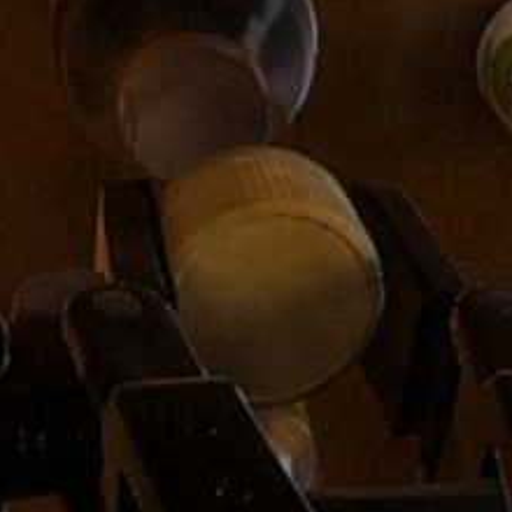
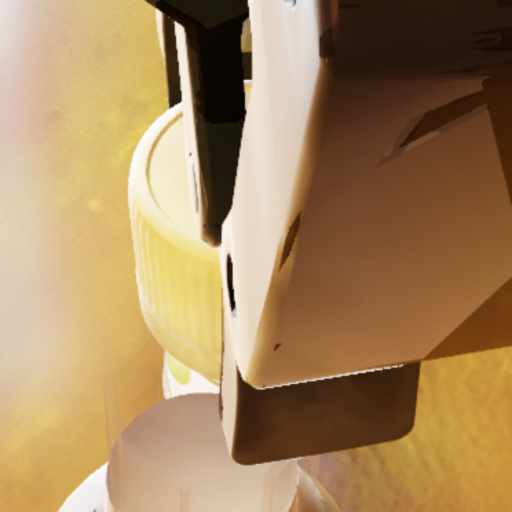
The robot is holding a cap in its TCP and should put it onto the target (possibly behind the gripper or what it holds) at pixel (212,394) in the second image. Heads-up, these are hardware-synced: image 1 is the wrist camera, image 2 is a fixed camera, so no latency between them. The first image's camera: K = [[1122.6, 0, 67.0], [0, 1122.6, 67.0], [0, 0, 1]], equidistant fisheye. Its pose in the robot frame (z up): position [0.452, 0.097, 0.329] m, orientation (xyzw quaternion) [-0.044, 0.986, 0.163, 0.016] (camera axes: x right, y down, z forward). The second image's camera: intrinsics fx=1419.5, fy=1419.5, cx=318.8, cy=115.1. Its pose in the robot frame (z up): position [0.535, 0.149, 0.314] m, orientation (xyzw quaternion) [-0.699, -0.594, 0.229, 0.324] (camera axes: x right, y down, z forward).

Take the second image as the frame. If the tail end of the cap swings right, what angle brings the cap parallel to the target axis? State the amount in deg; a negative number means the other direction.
3.6

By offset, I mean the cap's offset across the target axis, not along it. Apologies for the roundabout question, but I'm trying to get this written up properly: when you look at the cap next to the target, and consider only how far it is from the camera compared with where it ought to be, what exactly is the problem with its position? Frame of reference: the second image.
It's too far from the camera

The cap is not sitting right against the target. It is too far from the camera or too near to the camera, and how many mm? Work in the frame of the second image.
Too far from the camera, by 8 mm.

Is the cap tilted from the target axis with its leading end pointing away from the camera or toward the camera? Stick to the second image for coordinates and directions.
Toward
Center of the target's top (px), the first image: (207, 161)
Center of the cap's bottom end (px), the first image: (249, 250)
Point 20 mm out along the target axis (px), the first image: (216, 218)
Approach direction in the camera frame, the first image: [0.05, -0.32, 0.95]
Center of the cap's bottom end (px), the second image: (277, 282)
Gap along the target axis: 12 mm
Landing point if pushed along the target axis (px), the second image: (272, 343)
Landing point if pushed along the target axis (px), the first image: (241, 214)

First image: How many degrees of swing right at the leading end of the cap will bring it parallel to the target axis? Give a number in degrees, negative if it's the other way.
3.3

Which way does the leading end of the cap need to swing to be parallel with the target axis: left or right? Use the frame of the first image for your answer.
Right
